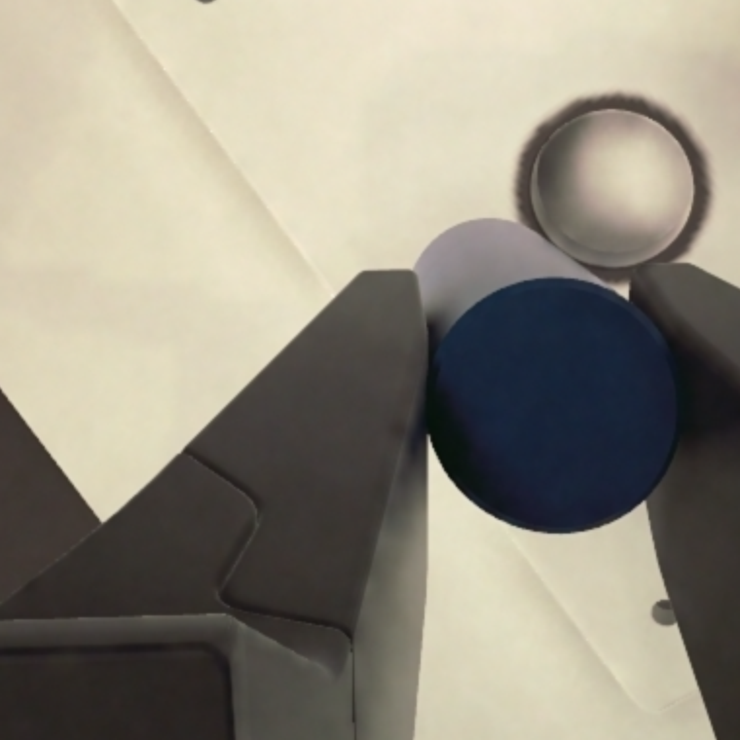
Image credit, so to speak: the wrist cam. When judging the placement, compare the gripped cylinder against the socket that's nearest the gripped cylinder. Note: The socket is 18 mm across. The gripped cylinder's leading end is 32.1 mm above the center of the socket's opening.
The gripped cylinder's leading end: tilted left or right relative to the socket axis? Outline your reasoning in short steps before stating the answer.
Leading end at [490, 303]
30 mm back along its center line: [524, 356]
If it were straight, that would be at [440, 411]
The difference has a component of 81.9 px right
At about 13.64 px/mm, that's 81.9 / 13.64 = 6.0 mm
Its tail end leans asin(6.0 / 30) = 12° that way, so its leading end points left
=> Left
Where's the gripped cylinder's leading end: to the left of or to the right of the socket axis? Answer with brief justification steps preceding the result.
Leading end at [490, 303], socket at [611, 190]
Gap along the axis ≈ 32.1 mm
Pushed straight in, it lands at [525, 228]
Its miss has a component of 84.5 px left
Scale that way ≈ 8.99 px/mm
Offset = 84.5 / 8.99 = 9.4 mm
=> Left
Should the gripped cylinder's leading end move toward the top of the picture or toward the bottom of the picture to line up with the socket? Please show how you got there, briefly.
Leading end at [490, 303], socket at [611, 190]
Gap along the axis ≈ 32.1 mm
Pushed straight in, it lands at [525, 228]
Its miss has a component of 41.1 px toward the bottom of the picture
Scale that way ≈ 8.75 px/mm
Offset = 41.1 / 8.75 = 4.7 mm
=> Up
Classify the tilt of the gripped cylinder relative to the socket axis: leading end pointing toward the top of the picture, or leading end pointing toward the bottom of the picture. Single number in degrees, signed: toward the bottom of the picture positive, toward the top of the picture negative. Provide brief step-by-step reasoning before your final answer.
Leading end at [490, 303]
30 mm back along its center line: [524, 356]
If it were straight, that would be at [440, 411]
The difference has a component of 55.8 px toward the top of the picture
At about 13.07 px/mm, that's 55.8 / 13.07 = 4.3 mm
Its tail end leans asin(4.3 / 30) = 8° that way, so its leading end points toward the bottom of the picture
=> 8
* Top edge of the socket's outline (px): [613, 109]
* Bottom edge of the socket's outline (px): [608, 270]
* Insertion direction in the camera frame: [0.19, -0.21, 0.96]
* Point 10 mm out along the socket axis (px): [606, 209]
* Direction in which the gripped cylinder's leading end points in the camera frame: [-0.02, -0.08, 1.00]
